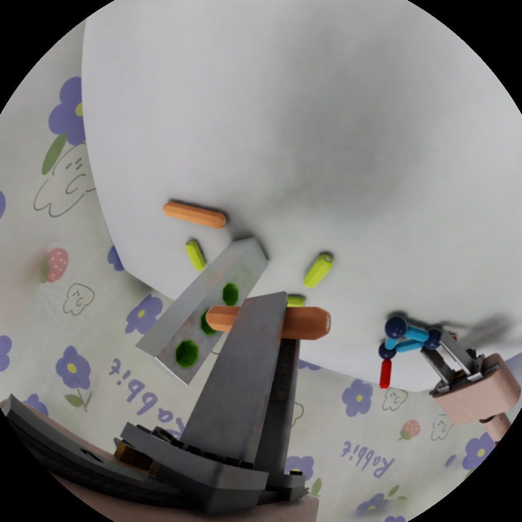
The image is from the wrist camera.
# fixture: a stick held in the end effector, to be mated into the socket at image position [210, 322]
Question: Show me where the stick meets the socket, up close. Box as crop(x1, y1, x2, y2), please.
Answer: crop(150, 250, 250, 350)
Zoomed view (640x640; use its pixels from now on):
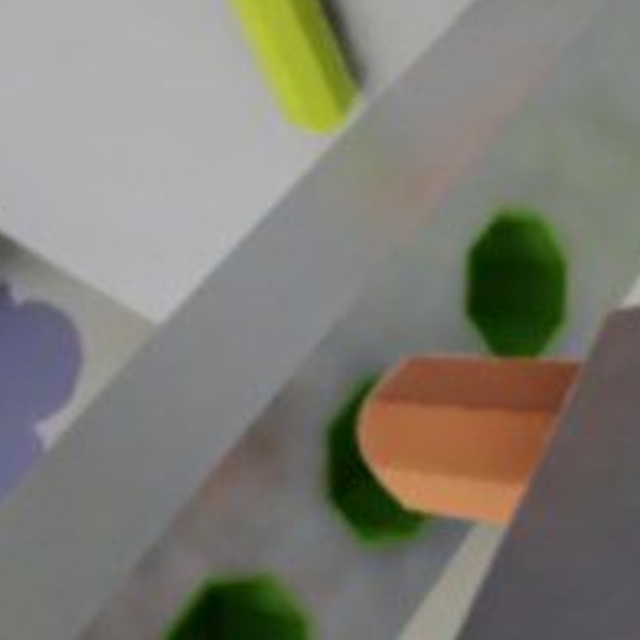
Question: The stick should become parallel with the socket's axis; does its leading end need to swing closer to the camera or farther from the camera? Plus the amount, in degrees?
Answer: 0°
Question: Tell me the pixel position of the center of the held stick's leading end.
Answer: (392,427)
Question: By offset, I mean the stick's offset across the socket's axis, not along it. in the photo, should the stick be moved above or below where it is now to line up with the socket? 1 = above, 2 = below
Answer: 2
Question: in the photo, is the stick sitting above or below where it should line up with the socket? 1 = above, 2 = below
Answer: 1
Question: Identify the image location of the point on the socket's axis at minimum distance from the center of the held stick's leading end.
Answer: (467,471)
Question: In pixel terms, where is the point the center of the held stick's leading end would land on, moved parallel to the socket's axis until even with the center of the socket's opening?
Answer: (315,418)
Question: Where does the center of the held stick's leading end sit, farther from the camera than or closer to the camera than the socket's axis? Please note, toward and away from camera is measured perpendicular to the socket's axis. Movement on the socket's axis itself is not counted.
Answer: closer
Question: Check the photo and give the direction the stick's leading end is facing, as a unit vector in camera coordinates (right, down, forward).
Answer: [-0.83, 0.11, 0.55]
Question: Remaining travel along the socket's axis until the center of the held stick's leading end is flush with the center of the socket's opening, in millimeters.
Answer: 13.9 mm
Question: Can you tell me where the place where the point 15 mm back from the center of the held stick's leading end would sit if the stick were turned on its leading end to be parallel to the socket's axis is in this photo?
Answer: (488,438)
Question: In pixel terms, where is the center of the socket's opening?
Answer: (389,460)
